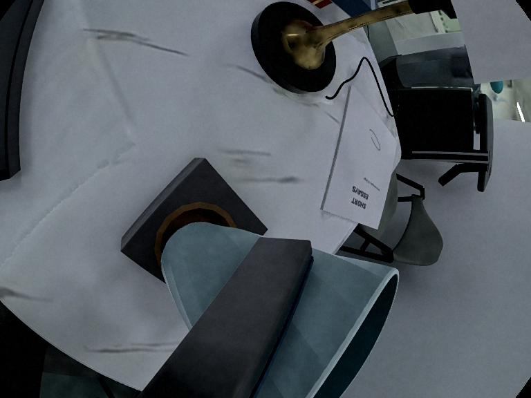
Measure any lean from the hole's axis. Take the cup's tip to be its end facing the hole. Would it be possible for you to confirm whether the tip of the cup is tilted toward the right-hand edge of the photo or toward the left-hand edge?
It is tilted toward the left-hand edge.
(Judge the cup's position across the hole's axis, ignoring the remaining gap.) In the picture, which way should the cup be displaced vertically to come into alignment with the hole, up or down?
Down
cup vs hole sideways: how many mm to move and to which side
10.4 mm, right
